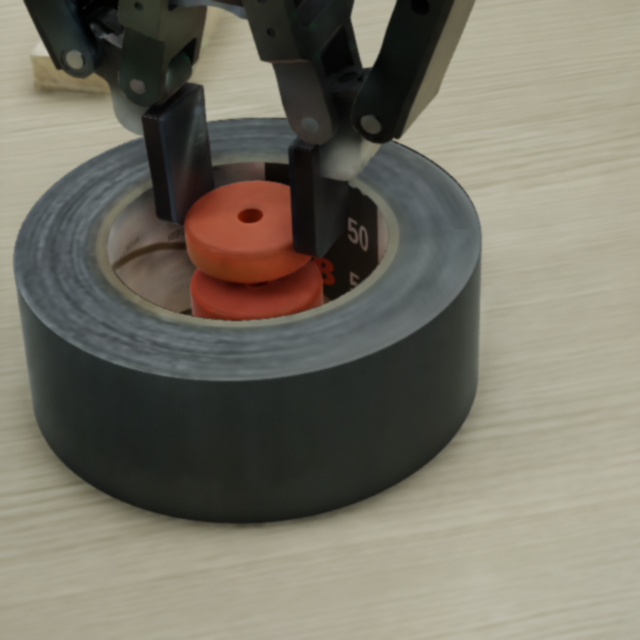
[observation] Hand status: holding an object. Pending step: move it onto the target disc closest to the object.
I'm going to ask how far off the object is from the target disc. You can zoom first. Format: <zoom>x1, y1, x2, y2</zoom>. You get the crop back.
<zoom>100, 120, 340, 360</zoom>
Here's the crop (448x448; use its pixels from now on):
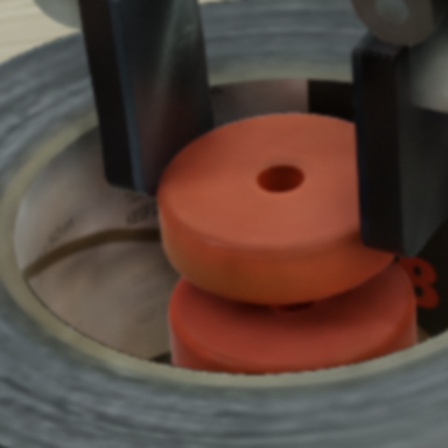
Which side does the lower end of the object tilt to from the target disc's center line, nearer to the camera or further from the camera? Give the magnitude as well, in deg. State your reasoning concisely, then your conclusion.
If it were straight, the object would be seen about 56° from end-on
It's seen about 55° from end-on
Its back end leans 56 - 55 = 1° nearer to the camera, so its lower end points further from the camera
=> 1° further
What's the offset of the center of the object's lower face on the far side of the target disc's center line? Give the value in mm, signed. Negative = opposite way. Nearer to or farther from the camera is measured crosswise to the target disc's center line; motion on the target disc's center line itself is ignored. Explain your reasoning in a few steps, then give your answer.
Lower end at (285, 235), target disc at (291, 297)
Gap along the axis ≈ 4.6 mm
Pushed straight on, it lands at (287, 260)
Its miss has a component of 36.9 px further from the camera
Scale that way ≈ 3.81 px/mm
Offset = 36.9 / 3.81 = 9.7 mm
=> 9.7
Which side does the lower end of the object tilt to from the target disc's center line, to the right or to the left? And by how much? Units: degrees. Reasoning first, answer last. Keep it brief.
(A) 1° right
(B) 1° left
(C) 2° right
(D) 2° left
Lower end at (285, 235)
10 mm back along its center line: (280, 180)
If it were straight, that would be at (282, 179)
The difference has a component of 1.9 px to the left
At about 6.72 px/mm, that's 1.9 / 6.72 = 0.3 mm
Its back end leans asin(0.3 / 10) = 2° that way, so its lower end points to the right
=> C
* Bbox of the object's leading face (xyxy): [163, 165, 408, 308]
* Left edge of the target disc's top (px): (166, 304)
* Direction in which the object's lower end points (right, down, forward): [0.06, 0.79, 0.61]
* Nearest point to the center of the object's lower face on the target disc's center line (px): (289, 271)
